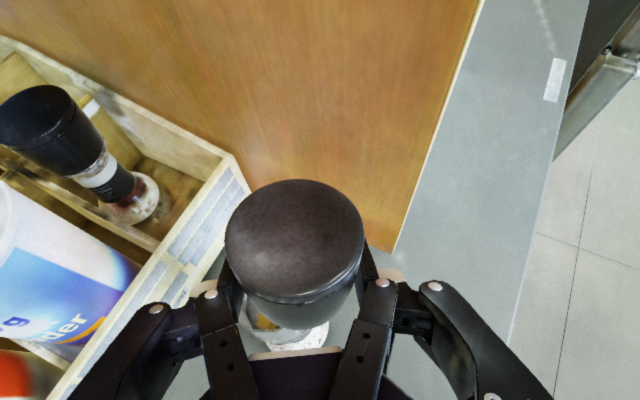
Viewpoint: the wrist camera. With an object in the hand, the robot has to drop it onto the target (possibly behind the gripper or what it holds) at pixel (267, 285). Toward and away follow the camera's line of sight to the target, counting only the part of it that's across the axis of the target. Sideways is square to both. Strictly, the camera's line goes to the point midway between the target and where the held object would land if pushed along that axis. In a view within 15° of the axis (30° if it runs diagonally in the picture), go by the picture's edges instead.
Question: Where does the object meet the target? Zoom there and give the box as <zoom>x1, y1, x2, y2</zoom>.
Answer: <zoom>190, 160, 430, 400</zoom>
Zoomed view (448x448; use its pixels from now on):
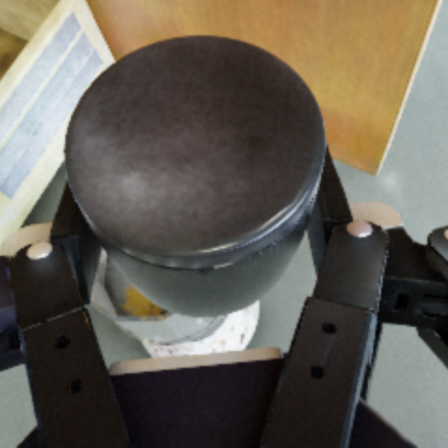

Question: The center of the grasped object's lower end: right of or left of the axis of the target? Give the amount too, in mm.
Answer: right, 16.2 mm

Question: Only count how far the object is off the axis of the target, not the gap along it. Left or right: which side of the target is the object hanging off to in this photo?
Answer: right

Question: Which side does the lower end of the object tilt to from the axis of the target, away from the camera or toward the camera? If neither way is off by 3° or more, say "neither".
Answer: toward

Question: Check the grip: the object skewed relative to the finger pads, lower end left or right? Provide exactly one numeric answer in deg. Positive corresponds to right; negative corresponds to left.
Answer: 0

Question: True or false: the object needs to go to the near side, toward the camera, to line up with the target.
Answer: False

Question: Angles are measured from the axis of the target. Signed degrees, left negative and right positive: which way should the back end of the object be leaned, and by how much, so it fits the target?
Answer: -8°
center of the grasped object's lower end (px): (207, 227)
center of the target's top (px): (144, 233)
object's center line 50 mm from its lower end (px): (193, 128)
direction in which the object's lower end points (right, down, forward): [0.02, 0.62, 0.78]
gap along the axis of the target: 6.7 mm
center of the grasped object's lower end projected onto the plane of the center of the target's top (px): (209, 233)
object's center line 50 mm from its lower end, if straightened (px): (181, 165)
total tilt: 11°
